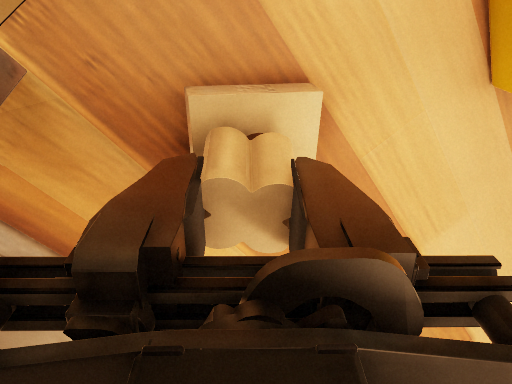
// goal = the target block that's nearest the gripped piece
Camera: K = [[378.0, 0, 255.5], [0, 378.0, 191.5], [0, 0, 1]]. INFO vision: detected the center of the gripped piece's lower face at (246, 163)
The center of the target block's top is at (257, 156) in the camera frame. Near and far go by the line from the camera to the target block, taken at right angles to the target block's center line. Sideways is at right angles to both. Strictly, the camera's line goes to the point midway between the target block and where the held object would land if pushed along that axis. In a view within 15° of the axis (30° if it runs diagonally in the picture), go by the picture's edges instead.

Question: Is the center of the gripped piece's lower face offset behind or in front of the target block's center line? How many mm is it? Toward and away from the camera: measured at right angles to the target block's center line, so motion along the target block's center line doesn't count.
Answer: In front, 3.1 mm
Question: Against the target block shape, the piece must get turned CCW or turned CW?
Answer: CCW
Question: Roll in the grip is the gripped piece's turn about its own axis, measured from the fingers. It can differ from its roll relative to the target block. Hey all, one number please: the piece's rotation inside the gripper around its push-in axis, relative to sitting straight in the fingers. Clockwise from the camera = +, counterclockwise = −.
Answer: 7°
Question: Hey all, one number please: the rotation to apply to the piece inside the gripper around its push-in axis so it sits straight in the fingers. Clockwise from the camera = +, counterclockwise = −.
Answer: -7°
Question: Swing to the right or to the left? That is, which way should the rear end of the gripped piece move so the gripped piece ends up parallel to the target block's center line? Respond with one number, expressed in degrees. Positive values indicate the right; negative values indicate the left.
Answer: 15
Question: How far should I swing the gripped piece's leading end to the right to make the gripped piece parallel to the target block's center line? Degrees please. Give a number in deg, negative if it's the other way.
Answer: -15
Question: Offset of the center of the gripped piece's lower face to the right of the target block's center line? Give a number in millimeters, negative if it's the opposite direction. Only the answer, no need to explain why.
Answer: -4.4
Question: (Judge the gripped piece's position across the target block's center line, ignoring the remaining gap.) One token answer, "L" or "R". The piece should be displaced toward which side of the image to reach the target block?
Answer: R
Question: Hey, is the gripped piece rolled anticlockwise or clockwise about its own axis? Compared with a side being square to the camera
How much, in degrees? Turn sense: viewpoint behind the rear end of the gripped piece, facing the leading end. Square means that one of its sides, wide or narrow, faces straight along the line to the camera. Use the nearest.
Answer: Clockwise, 8°
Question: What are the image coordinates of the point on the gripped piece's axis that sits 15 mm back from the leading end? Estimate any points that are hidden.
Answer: (246, 192)
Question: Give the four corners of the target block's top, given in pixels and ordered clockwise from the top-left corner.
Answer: (187, 96), (324, 86), (311, 202), (197, 219)
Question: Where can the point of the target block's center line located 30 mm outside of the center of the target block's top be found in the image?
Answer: (288, 206)
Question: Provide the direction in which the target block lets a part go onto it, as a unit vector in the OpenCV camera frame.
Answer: [-0.27, -0.53, 0.80]
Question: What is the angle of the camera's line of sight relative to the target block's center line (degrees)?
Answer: 32°
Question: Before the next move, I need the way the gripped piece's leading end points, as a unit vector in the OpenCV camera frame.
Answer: [-0.03, -0.61, 0.79]
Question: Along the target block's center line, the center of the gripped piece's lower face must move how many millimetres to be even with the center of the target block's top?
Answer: 5.3 mm
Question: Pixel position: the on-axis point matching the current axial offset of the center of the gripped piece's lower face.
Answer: (262, 163)
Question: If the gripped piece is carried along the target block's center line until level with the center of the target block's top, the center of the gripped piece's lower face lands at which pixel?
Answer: (242, 156)
